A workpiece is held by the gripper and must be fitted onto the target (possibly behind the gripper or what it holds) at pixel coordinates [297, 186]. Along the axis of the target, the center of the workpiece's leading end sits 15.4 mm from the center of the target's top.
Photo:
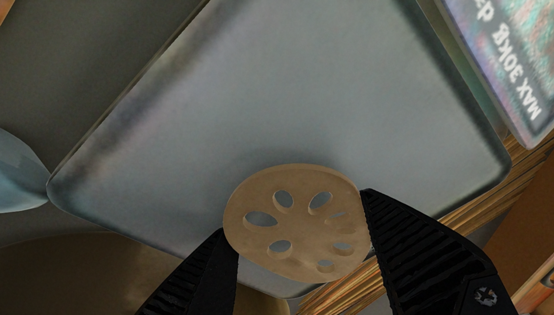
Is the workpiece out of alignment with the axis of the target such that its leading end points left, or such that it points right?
right
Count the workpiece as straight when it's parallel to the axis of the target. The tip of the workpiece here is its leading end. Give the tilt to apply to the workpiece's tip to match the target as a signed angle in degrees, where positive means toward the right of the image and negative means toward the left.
-8°
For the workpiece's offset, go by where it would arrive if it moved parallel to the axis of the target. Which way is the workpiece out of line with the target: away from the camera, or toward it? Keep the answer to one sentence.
It is out of line away from the camera.
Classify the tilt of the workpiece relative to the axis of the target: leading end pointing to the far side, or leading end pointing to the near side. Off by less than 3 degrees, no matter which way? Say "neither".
far side
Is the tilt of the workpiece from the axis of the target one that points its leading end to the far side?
yes
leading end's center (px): (301, 227)
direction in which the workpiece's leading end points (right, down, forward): [0.05, -0.55, 0.83]
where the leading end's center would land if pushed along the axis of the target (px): (296, 201)
